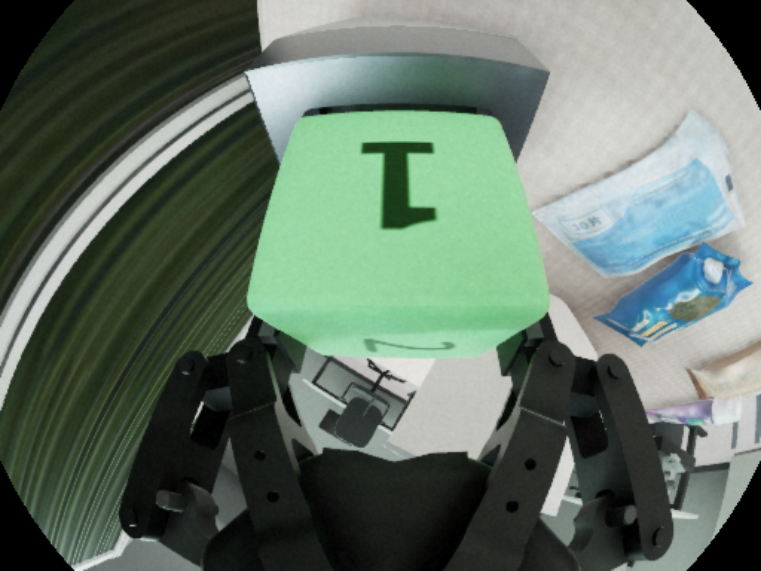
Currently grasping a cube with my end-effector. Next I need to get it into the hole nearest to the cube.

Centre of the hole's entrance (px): (401, 173)
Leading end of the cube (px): (400, 176)
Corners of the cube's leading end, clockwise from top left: (297, 115), (503, 115), (467, 223), (333, 222)
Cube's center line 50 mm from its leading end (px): (401, 285)
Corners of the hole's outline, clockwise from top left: (299, 109), (502, 110), (467, 222), (332, 222)
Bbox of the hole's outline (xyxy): [299, 109, 502, 222]
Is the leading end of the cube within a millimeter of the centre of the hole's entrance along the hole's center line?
No
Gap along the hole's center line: 5.1 mm
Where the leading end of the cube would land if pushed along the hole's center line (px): (400, 168)
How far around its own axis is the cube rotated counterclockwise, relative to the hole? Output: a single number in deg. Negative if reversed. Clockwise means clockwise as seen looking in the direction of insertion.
1
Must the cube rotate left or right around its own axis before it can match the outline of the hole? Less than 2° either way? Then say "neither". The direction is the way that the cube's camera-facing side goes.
neither
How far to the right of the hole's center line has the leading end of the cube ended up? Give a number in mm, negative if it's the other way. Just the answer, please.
-0.3
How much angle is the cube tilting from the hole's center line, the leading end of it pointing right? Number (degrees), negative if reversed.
1
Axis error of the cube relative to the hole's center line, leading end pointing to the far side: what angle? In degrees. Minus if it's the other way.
-2
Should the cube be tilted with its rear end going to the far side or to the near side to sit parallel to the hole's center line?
Near side
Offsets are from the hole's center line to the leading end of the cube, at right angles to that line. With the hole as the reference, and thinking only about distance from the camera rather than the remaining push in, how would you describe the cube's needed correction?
Further from the camera
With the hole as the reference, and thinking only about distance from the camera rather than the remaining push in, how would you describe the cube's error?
Closer to the camera than the target
